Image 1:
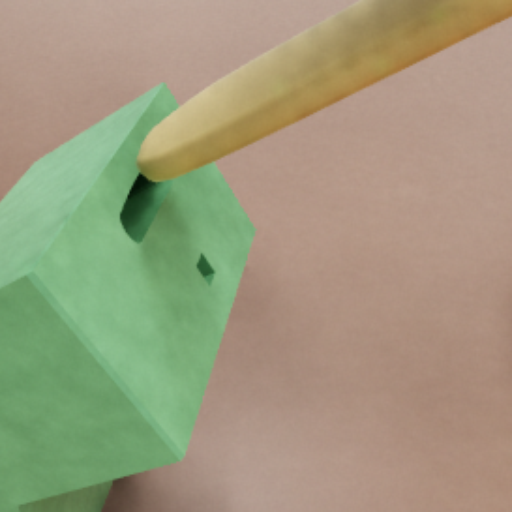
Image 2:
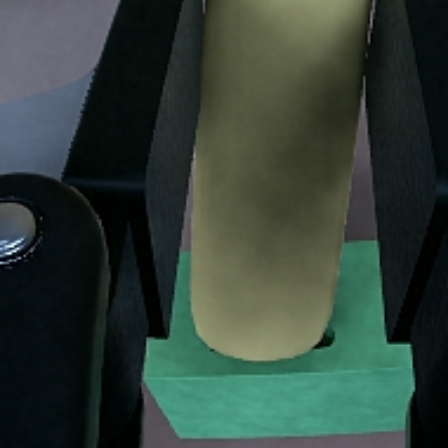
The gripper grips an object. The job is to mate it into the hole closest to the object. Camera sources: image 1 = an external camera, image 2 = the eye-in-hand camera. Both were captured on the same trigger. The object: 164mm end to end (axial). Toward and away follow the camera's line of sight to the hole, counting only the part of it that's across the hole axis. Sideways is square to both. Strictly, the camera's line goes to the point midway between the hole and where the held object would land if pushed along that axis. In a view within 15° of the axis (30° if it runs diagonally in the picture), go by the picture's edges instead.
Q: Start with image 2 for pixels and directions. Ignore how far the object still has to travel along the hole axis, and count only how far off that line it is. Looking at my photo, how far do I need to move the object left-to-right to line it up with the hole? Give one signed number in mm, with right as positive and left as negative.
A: +3.3 mm

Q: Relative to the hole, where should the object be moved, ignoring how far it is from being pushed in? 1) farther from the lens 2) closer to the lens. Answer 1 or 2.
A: 1

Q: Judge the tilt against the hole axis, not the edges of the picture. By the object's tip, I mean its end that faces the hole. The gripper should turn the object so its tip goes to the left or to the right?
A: So the tip goes to the right.

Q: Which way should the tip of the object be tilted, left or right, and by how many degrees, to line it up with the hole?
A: Right, 10 degrees

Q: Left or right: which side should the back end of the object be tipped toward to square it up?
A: Left

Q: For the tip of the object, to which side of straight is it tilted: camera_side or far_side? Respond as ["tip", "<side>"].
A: ["tip", "far_side"]

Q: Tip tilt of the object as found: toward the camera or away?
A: As found, the tip is tilted 4° away from the camera.
